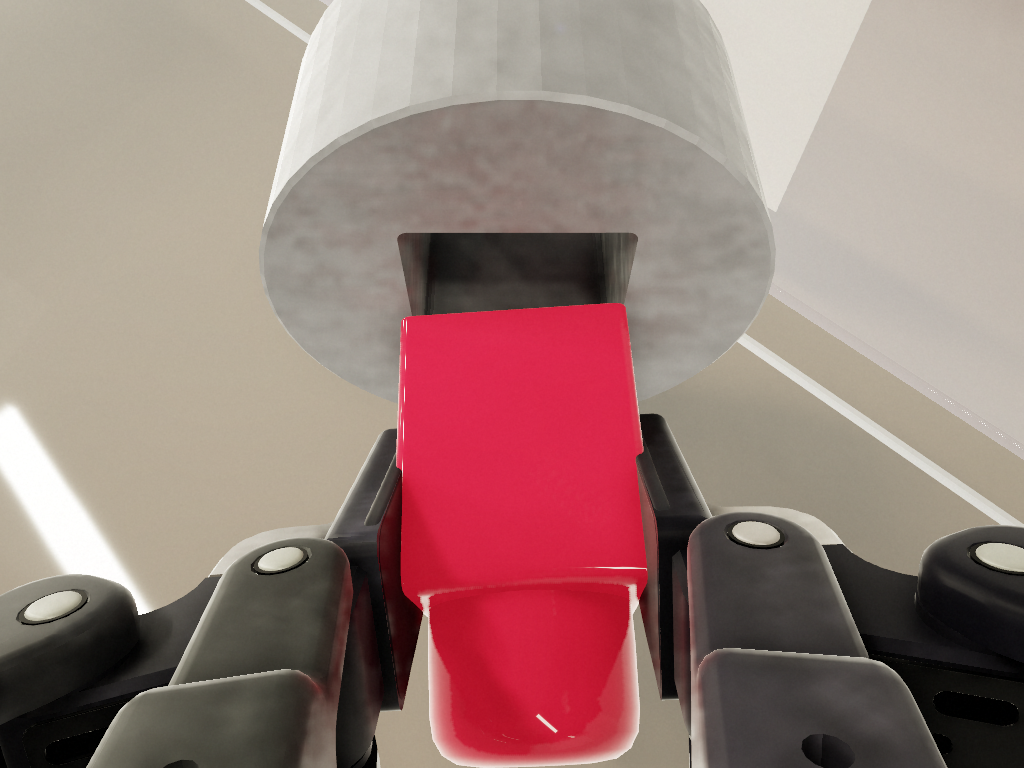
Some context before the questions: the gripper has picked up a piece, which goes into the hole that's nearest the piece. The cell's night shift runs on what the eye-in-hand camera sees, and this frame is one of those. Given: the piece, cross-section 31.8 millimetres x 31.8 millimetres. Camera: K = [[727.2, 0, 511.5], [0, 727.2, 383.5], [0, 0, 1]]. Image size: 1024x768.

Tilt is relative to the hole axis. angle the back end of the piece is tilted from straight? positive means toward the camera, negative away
-5°
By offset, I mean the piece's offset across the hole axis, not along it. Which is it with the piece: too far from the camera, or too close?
Too far from the camera, 6.2 mm.
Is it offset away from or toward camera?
Away
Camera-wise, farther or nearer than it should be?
Farther
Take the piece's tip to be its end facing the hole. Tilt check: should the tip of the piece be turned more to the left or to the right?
right
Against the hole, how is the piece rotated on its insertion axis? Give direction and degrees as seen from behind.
Anticlockwise 4°
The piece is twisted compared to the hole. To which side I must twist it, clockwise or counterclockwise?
Clockwise
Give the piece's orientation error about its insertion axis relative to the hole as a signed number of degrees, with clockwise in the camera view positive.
-4°
